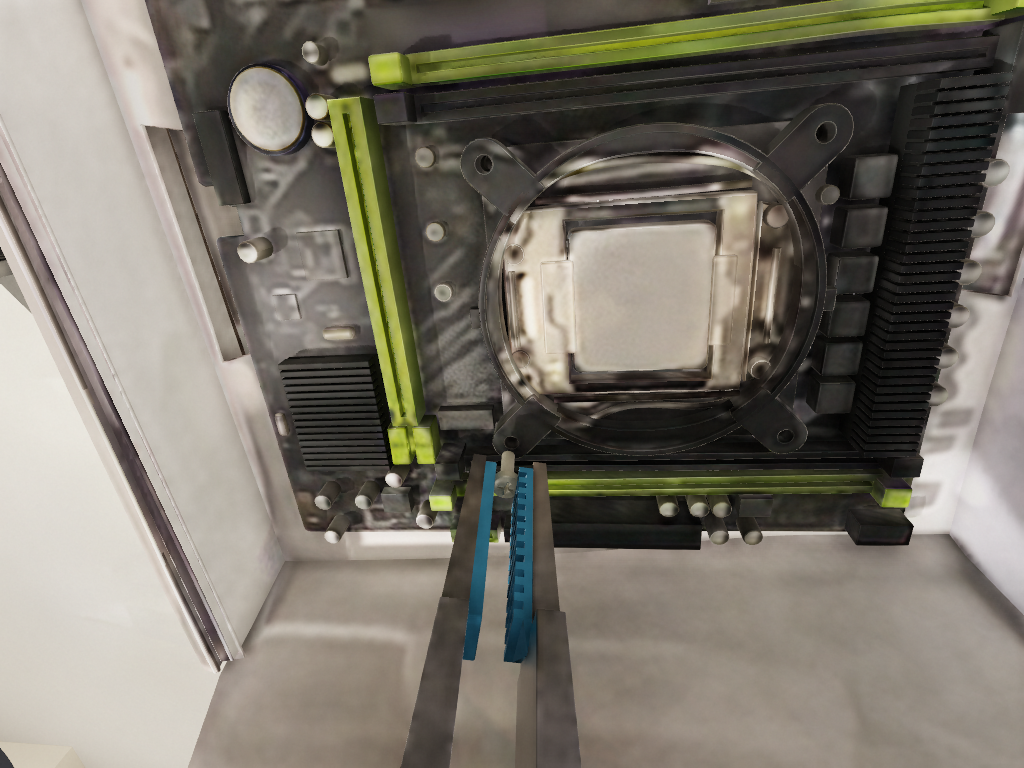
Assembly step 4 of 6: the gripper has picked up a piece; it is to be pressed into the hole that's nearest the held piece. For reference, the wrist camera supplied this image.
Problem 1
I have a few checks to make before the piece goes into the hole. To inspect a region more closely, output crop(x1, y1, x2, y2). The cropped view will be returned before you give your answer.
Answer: crop(440, 410, 540, 510)
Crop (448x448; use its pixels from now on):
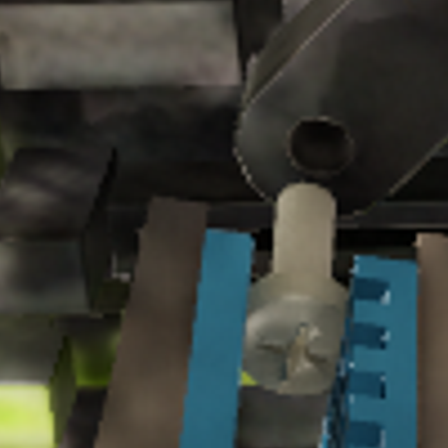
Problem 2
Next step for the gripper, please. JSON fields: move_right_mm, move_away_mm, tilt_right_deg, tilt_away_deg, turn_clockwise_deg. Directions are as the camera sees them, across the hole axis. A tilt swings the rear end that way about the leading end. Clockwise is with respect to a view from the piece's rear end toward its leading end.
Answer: {"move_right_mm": 0.2, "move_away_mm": -3.3, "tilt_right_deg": -5, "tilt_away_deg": -5, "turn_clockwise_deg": 0}
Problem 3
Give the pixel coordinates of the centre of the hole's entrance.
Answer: (320,147)
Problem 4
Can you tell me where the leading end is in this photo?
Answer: (306,202)
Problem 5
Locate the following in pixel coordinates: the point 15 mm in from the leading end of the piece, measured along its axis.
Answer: (296,351)
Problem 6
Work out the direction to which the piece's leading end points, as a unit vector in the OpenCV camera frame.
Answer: [0.04, -0.51, 0.86]
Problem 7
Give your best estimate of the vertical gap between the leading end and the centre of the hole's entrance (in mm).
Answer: 2.1 mm
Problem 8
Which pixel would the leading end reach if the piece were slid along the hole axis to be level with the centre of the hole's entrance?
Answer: (309,186)
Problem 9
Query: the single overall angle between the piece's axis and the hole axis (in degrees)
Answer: 7°
